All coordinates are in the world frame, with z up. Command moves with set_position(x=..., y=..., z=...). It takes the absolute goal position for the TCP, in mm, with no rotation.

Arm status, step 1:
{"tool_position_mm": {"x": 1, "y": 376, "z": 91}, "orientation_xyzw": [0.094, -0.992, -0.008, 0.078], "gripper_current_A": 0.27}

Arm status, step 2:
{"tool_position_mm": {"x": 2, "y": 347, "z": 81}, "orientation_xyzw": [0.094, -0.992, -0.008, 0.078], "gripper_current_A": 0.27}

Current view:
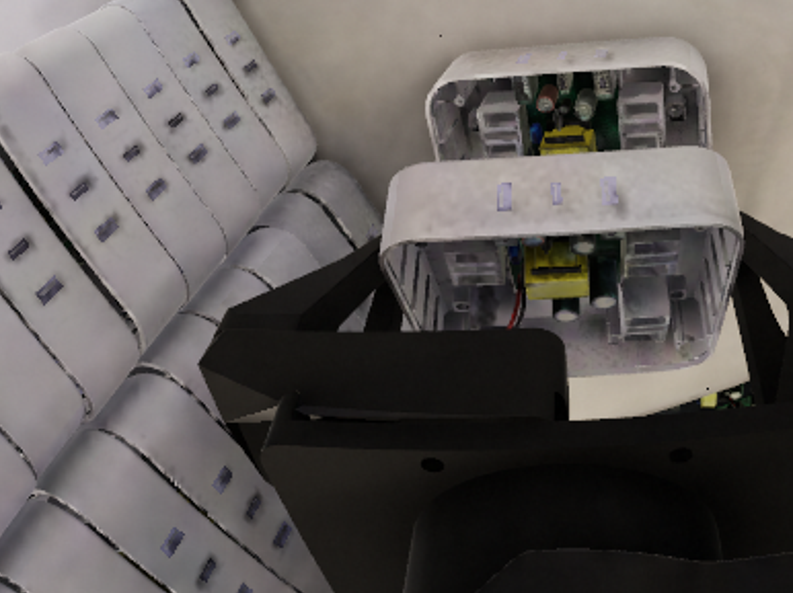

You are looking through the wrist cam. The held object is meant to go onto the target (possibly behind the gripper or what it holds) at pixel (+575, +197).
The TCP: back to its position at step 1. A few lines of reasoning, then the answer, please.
Now at {"x": 2, "y": 347, "z": 81}
Move by {"x": -1, "y": 29, "z": 10}
x: 2 - 1 = 1
y: 347 + 29 = 376
z: 81 + 10 = 91
Final answer: set_position(x=1, y=376, z=91)
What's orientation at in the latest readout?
[0.094, -0.992, -0.008, 0.078]
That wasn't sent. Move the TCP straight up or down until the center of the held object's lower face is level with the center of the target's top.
set_position(x=2, y=347, z=51)
